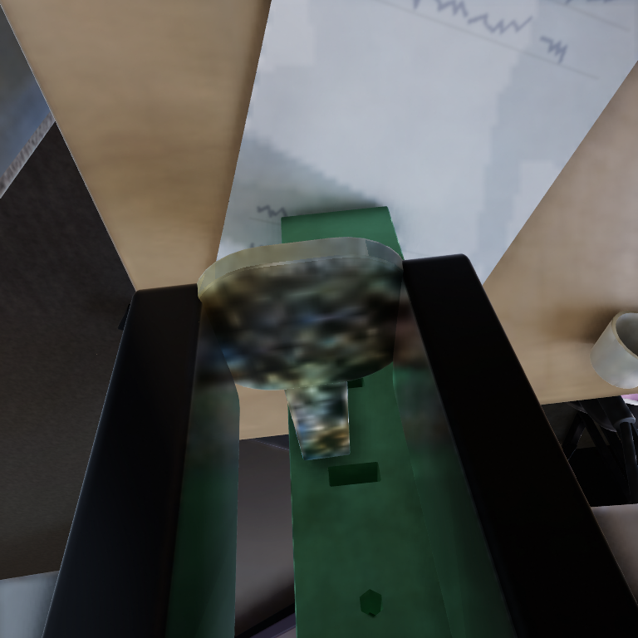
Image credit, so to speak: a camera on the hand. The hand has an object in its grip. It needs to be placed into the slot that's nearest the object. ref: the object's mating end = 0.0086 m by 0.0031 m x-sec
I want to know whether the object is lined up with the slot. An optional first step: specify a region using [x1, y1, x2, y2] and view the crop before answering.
[230, 310, 480, 560]
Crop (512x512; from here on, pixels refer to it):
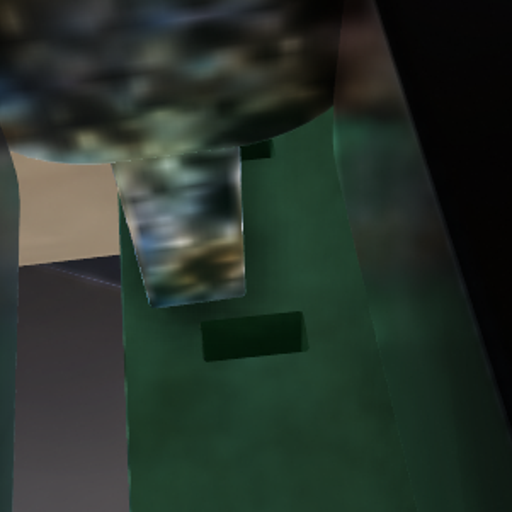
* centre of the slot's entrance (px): [253, 336]
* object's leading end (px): [196, 286]
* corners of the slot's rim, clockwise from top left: [199, 321], [302, 310], [309, 351], [203, 362]
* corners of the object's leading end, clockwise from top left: [146, 275], [241, 263], [246, 296], [150, 309]
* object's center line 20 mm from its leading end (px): [183, 191]
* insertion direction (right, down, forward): [0.07, 0.70, 0.71]
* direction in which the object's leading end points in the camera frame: [0.06, 0.56, 0.83]
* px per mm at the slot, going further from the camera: 10.5
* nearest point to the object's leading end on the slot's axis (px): [252, 315]
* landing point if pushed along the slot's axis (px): [198, 307]
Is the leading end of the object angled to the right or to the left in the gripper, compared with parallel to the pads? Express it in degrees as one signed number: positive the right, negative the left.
0
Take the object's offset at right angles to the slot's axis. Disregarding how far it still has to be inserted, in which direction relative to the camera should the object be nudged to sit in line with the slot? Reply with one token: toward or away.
toward
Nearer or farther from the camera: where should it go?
nearer
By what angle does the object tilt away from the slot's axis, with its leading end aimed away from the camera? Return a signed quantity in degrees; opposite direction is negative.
11
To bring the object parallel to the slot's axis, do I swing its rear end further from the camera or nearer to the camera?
further
